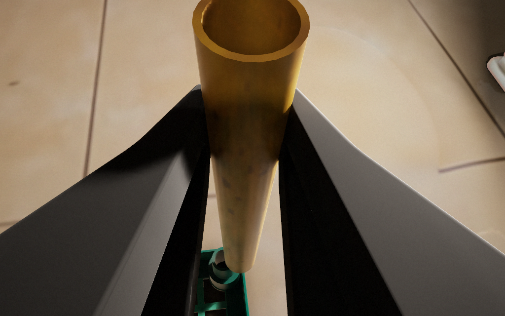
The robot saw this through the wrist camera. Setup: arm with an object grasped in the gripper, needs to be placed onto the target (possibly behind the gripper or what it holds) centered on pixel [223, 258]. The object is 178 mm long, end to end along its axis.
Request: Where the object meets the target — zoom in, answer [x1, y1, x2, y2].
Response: [200, 170, 310, 280]
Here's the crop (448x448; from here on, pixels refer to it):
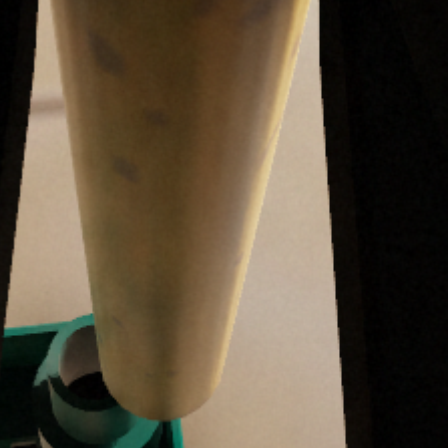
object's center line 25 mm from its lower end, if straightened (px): (165, 308)
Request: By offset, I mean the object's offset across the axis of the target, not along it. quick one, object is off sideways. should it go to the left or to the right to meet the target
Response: to the left
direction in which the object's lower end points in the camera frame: [-0.04, 0.49, 0.87]
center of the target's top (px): (95, 361)
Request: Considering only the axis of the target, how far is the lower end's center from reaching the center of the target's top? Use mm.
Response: Unclear when looking along the axis: probably 0 to 19 mm. A look from the side would help.
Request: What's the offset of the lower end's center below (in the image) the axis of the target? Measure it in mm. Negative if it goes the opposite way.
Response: 0
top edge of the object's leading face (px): (163, 294)
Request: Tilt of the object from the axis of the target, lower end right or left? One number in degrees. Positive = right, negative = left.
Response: 0
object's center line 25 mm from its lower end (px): (164, 317)
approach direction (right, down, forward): [-0.05, 0.53, 0.85]
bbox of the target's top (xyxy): [46, 313, 143, 411]
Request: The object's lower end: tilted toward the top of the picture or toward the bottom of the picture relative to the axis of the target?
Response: up
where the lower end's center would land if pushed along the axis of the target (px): (161, 364)
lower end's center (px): (162, 356)
